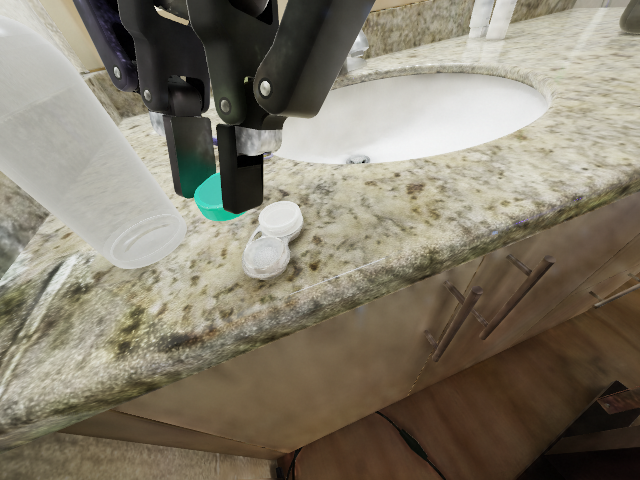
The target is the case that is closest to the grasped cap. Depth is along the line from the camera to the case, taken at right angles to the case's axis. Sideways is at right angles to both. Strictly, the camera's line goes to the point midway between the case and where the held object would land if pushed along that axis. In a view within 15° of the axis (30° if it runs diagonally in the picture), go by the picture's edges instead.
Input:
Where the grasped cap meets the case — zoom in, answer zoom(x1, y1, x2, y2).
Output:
zoom(180, 170, 320, 310)
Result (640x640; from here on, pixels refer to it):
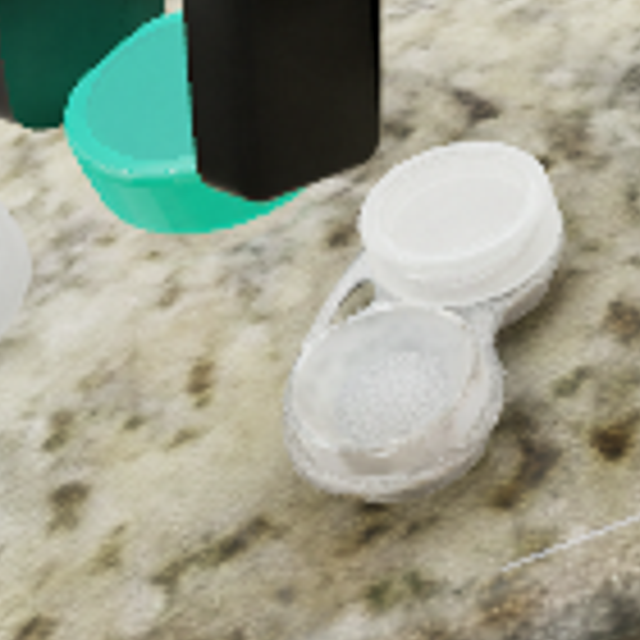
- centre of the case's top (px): (381, 371)
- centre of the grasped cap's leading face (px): (224, 136)
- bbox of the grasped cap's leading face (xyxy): [94, 48, 353, 236]
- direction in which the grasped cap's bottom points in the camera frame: [0.10, 0.58, 0.81]
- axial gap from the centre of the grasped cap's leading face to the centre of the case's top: 0.0371 m
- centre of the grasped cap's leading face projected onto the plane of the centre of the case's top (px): (329, 345)
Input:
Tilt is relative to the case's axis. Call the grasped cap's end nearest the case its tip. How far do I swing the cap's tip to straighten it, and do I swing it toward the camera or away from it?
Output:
8°, toward the camera
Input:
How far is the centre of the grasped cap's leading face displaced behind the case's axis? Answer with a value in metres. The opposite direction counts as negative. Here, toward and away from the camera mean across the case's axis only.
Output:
0.0094
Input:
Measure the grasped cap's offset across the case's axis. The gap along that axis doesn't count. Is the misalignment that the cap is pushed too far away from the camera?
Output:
Yes
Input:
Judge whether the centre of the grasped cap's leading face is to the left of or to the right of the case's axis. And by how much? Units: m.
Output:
left, 0.0049 m
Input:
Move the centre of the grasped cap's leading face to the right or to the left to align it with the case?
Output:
right
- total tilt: 8°
